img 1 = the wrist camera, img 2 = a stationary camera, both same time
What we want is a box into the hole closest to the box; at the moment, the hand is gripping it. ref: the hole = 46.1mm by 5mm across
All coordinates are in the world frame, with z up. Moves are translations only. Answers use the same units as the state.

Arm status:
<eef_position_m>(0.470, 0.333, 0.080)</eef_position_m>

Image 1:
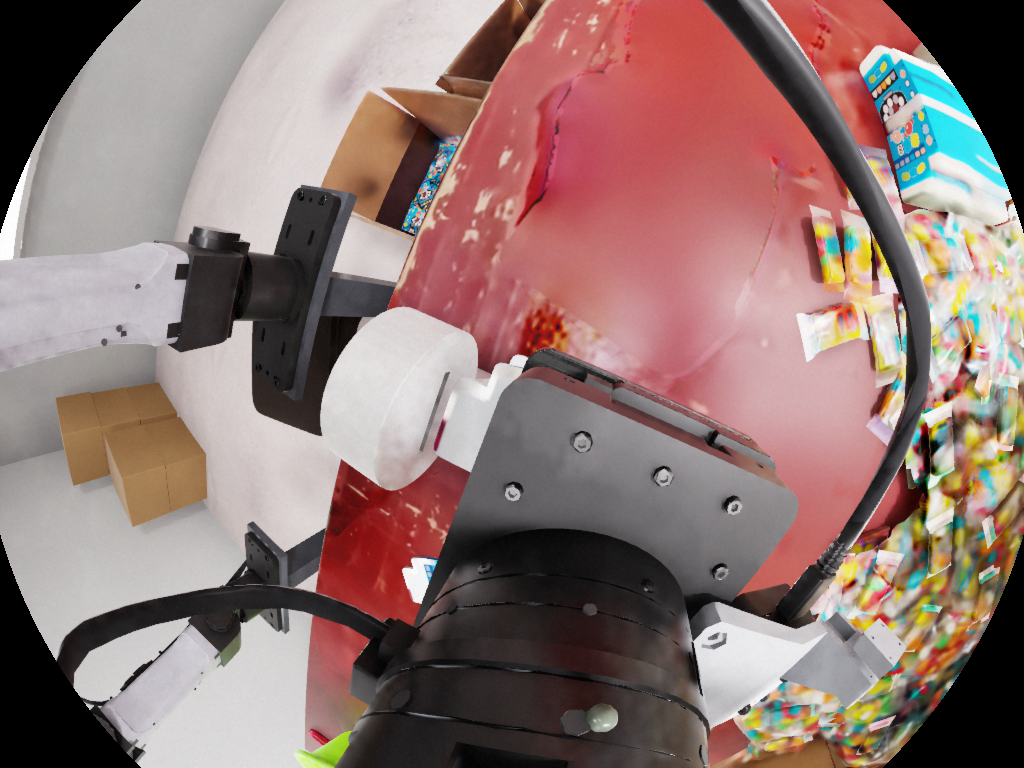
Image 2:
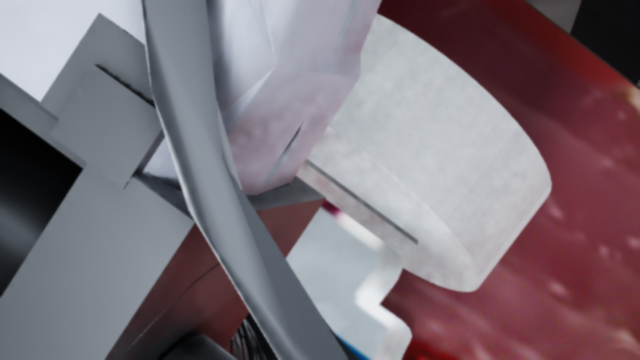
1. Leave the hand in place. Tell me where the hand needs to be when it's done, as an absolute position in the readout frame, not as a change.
(0.470, 0.333, 0.080)
